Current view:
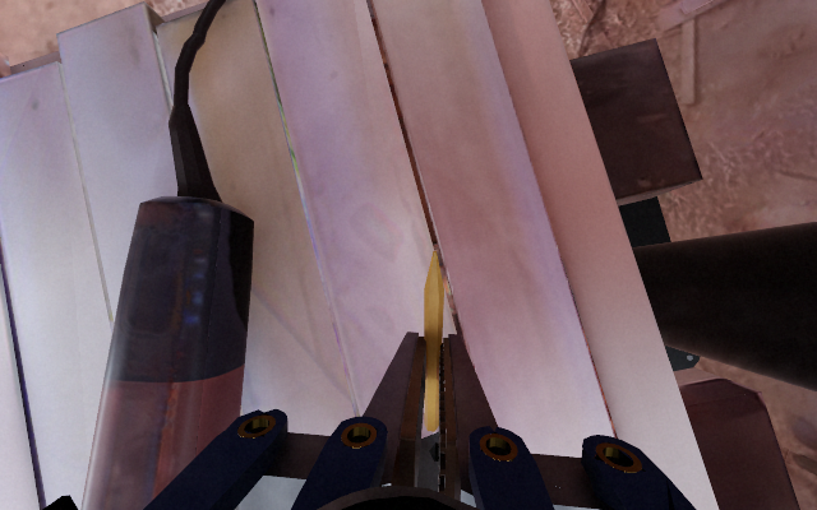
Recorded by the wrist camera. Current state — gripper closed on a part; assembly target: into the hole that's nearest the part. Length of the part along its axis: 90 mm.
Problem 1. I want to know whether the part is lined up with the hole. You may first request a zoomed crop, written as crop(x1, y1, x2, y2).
crop(360, 350, 500, 490)
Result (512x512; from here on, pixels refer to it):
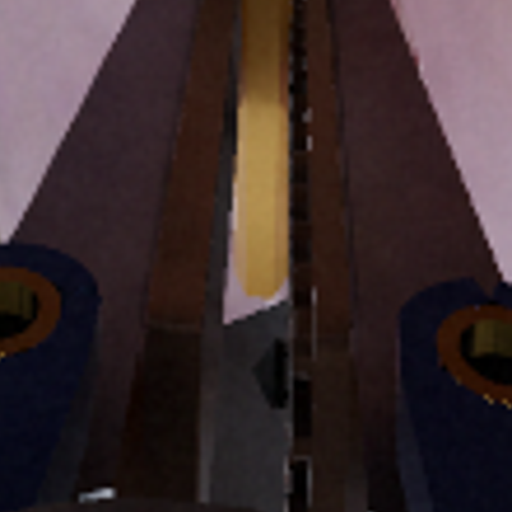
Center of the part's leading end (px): [260, 274]
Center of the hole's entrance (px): [292, 374]
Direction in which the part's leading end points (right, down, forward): [0.03, 0.86, 0.52]
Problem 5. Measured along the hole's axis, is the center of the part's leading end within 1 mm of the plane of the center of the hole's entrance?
No
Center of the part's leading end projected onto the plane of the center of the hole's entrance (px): [259, 339]
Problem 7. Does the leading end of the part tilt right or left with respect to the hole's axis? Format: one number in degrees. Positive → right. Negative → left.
0
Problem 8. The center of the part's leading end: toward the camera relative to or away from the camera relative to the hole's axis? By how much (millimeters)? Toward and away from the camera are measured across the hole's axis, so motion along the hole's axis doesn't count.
Away, 4 mm
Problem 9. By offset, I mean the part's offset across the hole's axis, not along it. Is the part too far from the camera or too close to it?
Too far from the camera, by 4 mm.
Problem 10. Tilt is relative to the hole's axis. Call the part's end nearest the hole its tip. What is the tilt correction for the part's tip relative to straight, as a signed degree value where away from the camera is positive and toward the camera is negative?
-9°
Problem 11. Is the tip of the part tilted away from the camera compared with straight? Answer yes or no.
yes
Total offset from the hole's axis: 6 mm
